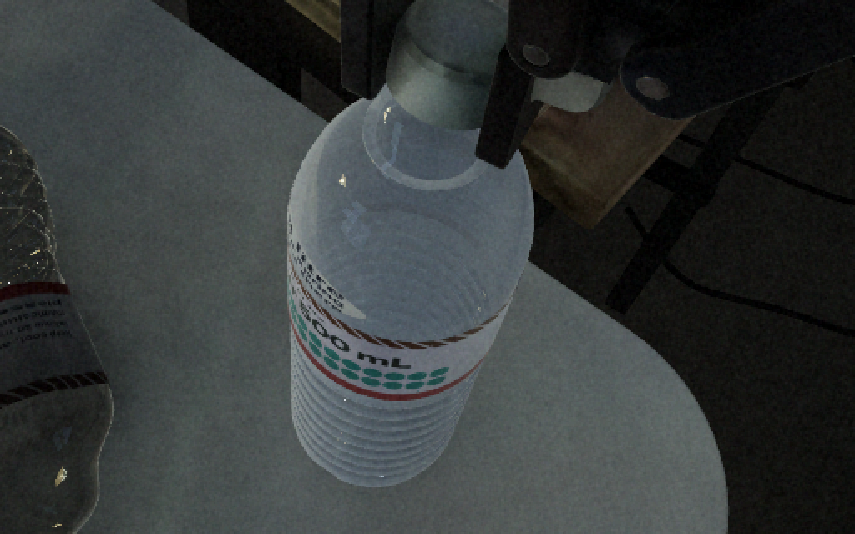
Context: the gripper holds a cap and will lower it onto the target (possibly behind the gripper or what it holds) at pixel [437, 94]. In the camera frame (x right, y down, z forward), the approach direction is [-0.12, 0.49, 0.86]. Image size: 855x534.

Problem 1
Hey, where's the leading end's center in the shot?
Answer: (448,82)

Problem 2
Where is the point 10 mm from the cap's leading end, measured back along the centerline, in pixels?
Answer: (460,46)

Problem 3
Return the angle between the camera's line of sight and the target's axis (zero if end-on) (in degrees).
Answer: 40.5

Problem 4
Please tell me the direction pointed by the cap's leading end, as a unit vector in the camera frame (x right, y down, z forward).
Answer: [-0.22, 0.57, 0.79]

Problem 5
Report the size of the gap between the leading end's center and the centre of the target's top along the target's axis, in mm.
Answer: 3.1

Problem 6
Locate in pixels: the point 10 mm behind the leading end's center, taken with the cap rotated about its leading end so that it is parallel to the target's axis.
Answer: (455,49)

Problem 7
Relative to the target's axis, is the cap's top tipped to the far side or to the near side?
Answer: far side

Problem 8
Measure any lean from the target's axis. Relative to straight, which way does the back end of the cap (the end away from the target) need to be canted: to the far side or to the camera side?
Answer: Camera side

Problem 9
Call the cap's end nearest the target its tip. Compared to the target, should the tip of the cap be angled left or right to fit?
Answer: Right.

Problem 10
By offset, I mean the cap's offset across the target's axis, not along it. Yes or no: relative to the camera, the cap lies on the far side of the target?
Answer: Yes

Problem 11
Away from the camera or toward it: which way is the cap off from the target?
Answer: away
